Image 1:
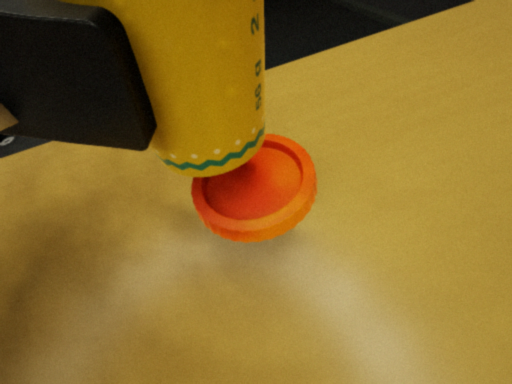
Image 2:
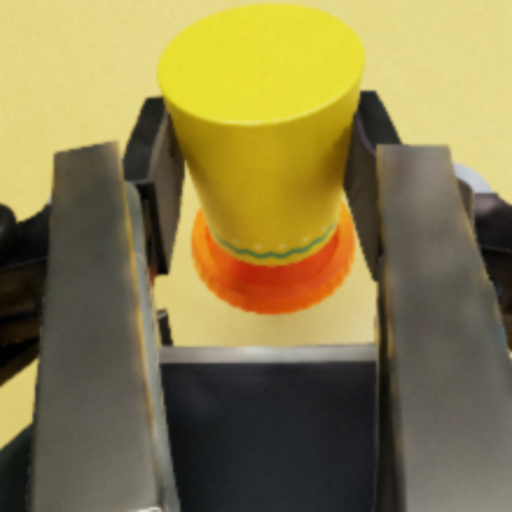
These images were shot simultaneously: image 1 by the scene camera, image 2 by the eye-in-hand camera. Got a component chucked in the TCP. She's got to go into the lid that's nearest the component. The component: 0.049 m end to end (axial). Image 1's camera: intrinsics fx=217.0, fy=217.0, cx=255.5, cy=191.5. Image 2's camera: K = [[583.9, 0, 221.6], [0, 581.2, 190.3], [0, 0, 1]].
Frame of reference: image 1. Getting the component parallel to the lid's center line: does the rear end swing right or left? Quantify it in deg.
Left, 3.2°
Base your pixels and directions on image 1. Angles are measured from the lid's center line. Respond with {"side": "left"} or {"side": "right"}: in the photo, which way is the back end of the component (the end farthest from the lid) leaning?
{"side": "right"}
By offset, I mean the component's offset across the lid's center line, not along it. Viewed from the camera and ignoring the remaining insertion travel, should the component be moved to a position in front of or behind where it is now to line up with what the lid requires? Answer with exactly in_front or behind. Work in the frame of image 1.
in_front
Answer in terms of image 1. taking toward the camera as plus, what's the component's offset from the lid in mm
-3.1 mm
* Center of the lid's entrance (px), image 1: [250, 174]
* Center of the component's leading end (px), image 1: [212, 137]
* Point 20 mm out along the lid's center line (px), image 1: [238, 132]
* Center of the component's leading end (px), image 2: [272, 213]
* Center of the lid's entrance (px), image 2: [271, 228]
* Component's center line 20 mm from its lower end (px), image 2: [267, 158]
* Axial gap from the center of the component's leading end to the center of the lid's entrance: 18.9 mm
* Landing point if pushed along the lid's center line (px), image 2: [274, 253]
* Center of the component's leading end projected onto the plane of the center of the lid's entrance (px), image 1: [228, 175]
